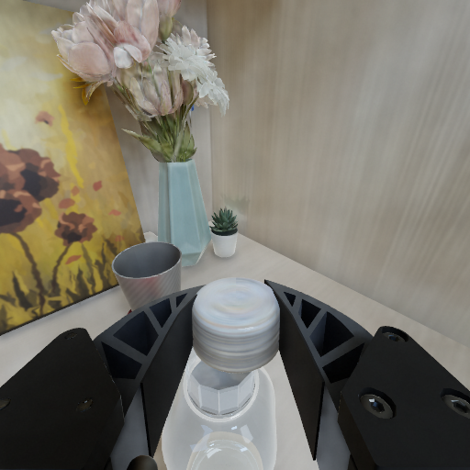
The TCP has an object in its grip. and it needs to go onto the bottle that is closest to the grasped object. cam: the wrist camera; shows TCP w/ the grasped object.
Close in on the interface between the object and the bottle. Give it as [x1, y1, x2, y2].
[130, 250, 330, 450]
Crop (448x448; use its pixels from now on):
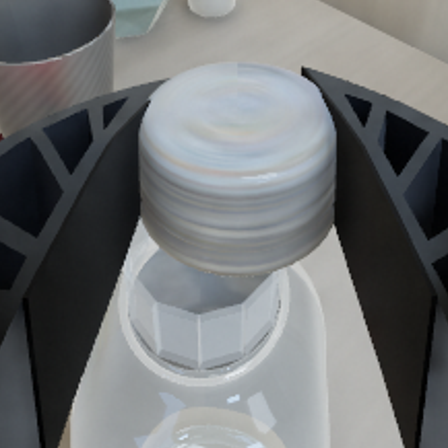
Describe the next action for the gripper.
Swing the object's back end 8.7 degrees towards the camera, pivoting on its lower end. Move the object 7.2 mm left and 2.7 mm towards the camera. Then slide it straight on.
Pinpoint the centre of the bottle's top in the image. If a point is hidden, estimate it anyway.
(204, 233)
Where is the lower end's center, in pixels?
(238, 191)
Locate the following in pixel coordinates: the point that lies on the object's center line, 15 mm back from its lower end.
(237, 131)
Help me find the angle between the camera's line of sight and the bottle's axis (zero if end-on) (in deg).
34.7
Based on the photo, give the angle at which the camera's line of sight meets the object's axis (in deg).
47.1
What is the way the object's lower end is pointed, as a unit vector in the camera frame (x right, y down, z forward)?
[0.01, 0.94, 0.33]
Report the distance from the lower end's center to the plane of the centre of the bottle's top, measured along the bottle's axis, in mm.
9.8
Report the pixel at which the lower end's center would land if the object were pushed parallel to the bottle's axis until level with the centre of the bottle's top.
(237, 221)
